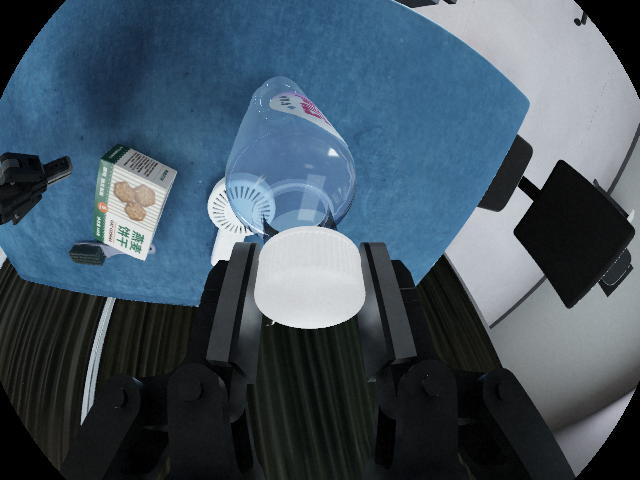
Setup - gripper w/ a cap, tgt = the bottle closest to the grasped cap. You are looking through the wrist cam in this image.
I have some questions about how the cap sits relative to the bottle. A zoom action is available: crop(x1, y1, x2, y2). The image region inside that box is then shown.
crop(220, 140, 400, 320)
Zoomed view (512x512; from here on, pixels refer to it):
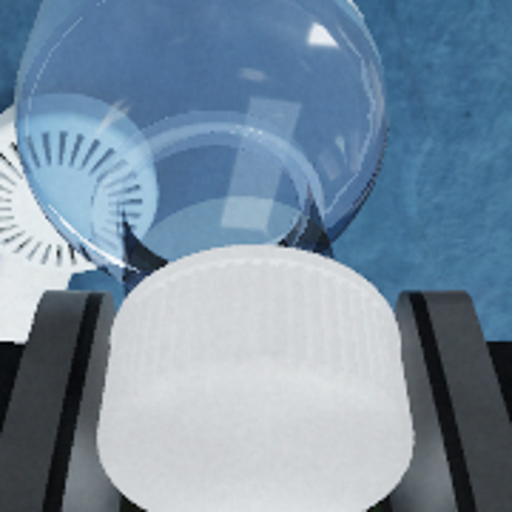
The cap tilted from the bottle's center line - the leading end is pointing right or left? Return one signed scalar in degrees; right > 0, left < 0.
8
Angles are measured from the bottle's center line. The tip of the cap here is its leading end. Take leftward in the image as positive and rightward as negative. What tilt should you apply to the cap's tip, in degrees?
8°
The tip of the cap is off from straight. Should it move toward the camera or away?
toward
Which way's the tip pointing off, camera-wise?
Away from the camera.
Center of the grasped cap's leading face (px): (255,355)
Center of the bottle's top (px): (209,225)
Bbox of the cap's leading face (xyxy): [112, 243, 399, 437]
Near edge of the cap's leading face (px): (238,244)
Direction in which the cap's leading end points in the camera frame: [-0.03, -0.68, 0.73]
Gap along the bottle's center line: 23 mm
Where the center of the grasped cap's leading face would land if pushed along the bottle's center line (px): (230,226)
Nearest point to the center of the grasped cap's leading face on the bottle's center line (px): (230,355)
